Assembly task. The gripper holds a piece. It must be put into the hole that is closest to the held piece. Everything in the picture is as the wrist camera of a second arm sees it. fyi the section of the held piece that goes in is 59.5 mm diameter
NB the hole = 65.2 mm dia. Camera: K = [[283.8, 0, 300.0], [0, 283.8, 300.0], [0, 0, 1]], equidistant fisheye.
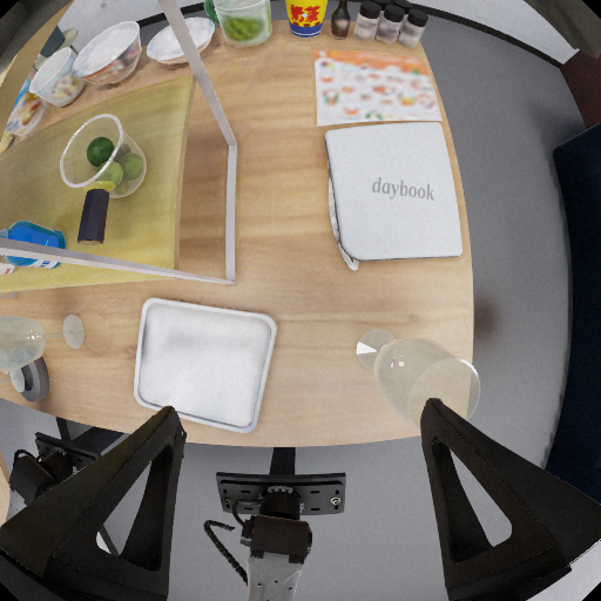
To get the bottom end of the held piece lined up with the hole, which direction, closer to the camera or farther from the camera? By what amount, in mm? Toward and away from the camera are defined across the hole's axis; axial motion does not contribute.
Hard to tell from this view: somewhere between 10.0 mm closer and 12.0 mm farther. A closer look or another angle would help.

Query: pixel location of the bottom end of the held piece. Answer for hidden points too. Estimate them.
[16, 377]

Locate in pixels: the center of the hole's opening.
[24, 375]

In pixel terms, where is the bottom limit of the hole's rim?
[29, 391]

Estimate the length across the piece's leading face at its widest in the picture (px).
32 px

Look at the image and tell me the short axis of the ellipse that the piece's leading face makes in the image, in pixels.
13 px

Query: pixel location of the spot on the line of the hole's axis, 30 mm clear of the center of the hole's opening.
[13, 378]

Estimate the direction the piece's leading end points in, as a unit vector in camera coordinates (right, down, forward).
[0.02, -0.02, 1.00]

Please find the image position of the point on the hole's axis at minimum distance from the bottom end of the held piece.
[15, 377]

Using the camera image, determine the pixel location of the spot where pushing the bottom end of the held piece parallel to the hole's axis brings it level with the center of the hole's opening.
[25, 374]
